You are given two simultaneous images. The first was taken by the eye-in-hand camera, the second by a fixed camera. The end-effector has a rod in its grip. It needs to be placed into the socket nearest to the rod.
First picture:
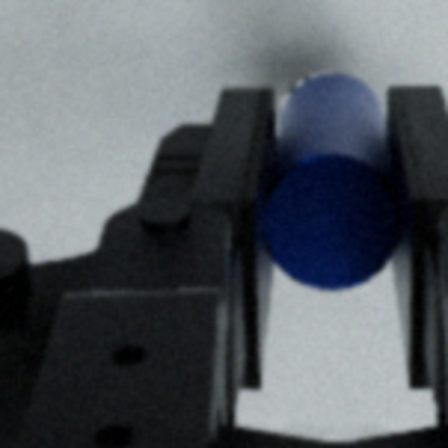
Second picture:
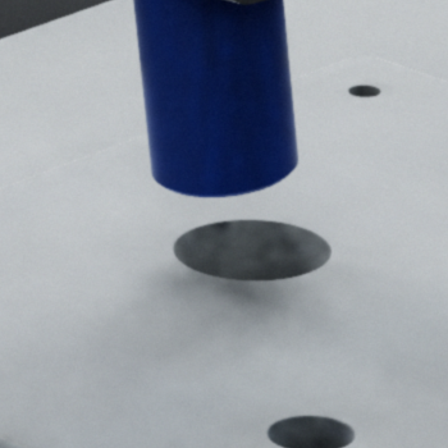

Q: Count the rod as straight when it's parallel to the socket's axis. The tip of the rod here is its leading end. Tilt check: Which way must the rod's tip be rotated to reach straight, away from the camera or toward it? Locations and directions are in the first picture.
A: The tip must be rotated 6.0° toward the camera.
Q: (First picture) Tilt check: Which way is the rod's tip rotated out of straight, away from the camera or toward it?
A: The tip is rotated 6.0° away from the camera.
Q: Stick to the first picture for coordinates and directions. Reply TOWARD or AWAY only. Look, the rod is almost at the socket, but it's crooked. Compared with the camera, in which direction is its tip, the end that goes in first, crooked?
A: AWAY
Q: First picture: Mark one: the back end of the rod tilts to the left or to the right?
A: right
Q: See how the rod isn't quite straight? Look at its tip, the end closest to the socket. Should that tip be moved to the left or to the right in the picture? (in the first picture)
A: Right
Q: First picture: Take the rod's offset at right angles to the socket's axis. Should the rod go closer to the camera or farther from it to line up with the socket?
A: Farther
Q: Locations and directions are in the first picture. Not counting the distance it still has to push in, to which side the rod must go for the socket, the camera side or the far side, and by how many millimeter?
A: To the far side, 3.6 mm.
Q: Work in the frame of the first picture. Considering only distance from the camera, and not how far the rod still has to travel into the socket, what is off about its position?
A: It is too close to the camera
